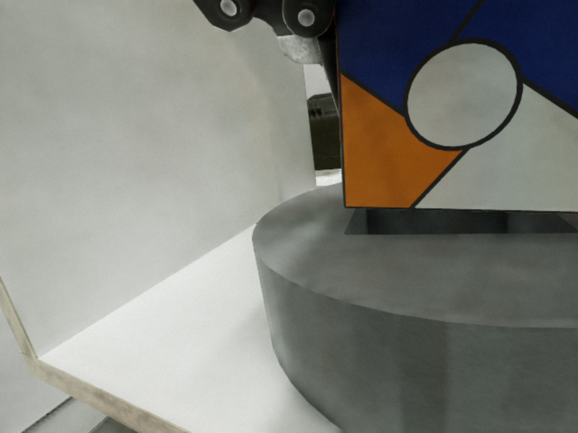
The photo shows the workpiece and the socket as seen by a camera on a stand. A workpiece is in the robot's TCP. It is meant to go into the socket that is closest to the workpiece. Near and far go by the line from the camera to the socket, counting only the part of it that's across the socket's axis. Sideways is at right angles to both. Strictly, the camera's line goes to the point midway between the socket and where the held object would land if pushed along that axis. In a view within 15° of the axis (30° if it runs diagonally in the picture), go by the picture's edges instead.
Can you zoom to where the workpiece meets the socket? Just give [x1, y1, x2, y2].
[218, 0, 578, 360]
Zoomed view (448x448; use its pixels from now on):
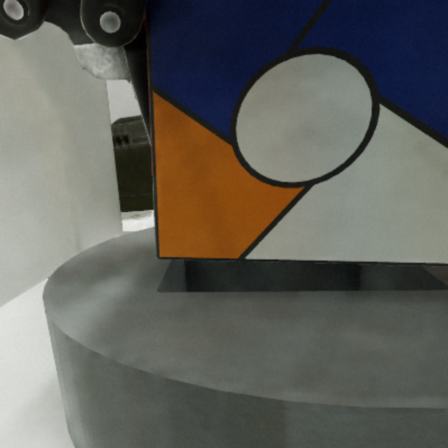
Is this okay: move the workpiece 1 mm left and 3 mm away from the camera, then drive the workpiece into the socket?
No. Tilt the workpiece's top 4° left, pivoting on its lower end. Then make that move, and guide it straight in.
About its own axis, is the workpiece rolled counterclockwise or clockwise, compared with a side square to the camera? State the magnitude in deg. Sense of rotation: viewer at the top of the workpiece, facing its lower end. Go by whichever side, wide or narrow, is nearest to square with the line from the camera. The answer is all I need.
counterclockwise, 5°
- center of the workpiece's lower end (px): x=278, y=228
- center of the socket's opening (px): x=273, y=254
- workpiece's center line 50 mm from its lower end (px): x=293, y=21
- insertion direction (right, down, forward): [0.14, 0.95, 0.29]
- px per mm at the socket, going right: 3.8
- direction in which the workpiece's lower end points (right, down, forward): [0.10, 0.93, 0.34]
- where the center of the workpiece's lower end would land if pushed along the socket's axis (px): x=278, y=257
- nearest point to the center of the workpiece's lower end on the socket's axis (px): x=273, y=226
